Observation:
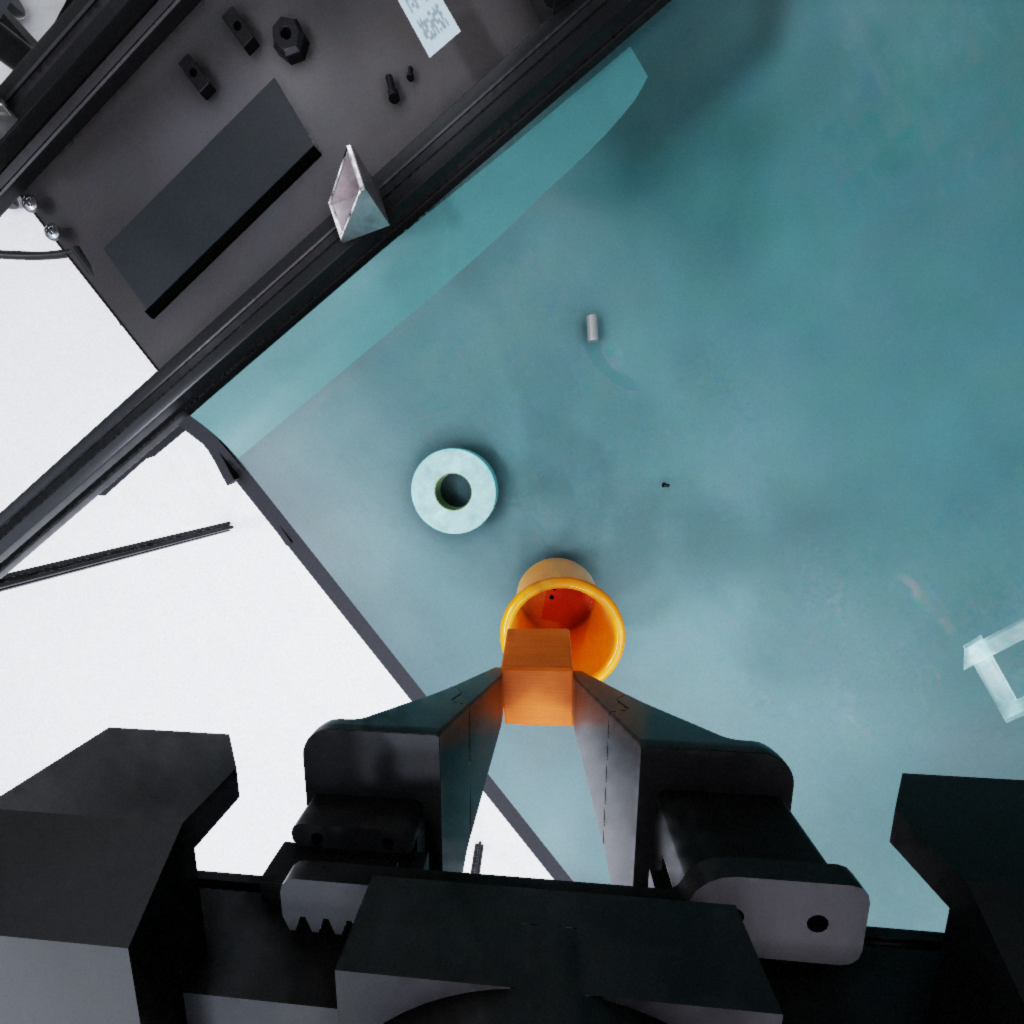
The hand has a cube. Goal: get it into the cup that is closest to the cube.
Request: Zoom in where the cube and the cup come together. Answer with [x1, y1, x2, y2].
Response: [360, 500, 630, 770]
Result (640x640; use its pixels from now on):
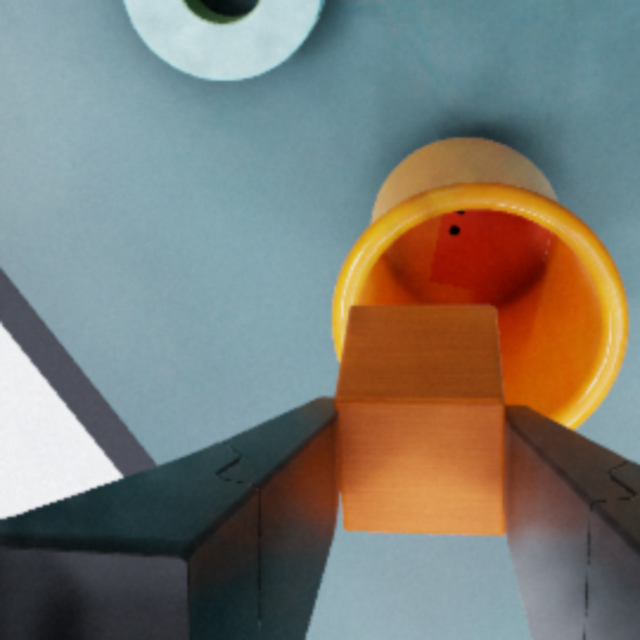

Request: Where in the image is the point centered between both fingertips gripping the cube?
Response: (430, 423)

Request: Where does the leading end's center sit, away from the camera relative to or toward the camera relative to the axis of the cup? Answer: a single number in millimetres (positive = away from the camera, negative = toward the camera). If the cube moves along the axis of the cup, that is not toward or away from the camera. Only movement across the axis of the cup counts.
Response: -5

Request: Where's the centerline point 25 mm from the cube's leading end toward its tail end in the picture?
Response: (421, 470)

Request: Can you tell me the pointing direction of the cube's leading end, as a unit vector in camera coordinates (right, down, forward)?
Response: [0.09, -0.30, 0.95]

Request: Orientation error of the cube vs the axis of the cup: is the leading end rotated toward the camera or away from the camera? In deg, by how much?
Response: Toward, 8°

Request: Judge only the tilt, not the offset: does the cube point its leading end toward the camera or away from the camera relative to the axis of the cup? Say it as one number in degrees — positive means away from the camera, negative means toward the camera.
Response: -8

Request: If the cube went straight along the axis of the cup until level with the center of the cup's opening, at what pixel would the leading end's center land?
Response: (424, 306)

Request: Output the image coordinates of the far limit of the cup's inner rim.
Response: (486, 444)

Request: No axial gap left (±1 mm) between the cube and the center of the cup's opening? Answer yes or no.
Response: No

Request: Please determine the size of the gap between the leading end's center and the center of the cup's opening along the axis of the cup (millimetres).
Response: 23 mm

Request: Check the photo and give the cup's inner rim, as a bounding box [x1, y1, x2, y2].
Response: [354, 208, 607, 443]

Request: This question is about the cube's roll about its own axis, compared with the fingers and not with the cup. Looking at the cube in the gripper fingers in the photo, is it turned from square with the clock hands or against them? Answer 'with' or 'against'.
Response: against

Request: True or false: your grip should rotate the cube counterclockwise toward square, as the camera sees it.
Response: False

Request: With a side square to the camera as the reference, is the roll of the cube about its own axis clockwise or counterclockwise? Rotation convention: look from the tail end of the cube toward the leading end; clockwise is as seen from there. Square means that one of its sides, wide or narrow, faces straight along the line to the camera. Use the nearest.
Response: Counterclockwise

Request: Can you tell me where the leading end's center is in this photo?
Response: (424, 364)

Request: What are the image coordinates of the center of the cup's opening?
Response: (479, 328)

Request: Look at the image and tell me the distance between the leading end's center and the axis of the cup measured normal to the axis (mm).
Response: 12 mm
